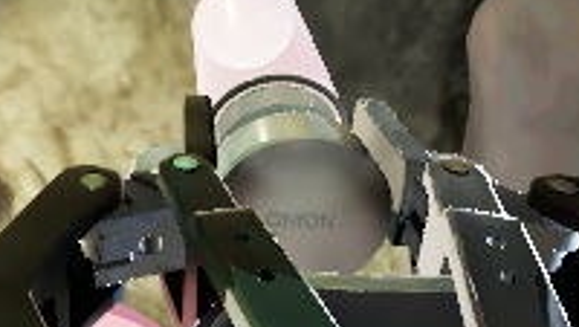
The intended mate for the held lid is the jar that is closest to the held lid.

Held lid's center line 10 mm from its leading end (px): x=297, y=212
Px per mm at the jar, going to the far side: 2.8
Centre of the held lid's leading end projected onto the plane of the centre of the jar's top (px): x=277, y=144
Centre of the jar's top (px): x=280, y=158
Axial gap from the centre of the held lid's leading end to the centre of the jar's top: 18.6 mm

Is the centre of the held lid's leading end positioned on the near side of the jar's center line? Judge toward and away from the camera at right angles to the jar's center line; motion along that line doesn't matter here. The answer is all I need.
Yes
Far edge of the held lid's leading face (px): x=308, y=257
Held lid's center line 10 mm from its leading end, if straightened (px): x=296, y=218

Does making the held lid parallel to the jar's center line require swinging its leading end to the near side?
Yes

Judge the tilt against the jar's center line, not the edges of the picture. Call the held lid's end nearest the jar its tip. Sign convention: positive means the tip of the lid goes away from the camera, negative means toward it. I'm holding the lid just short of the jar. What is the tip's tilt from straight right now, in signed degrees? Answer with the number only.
9
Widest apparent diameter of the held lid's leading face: 174 px
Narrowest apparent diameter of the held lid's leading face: 148 px
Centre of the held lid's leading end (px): x=289, y=189

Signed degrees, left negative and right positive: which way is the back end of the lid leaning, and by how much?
+3°

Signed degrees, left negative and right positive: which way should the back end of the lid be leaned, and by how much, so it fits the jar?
-3°
